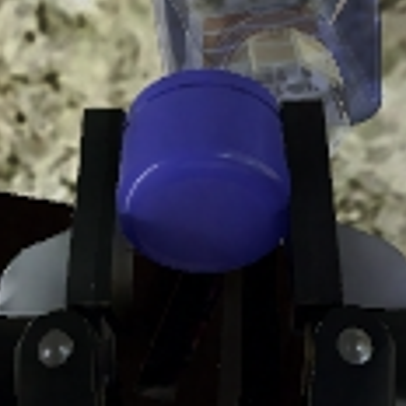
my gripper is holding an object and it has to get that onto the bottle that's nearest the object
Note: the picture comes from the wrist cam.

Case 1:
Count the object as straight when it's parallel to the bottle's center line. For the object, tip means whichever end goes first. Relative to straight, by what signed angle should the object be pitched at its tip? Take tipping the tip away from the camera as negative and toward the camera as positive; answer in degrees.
-15.5°
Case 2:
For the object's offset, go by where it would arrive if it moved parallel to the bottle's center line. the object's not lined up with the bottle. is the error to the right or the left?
to the left
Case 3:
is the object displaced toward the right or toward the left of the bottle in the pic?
toward the left
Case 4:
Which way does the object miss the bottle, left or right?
left
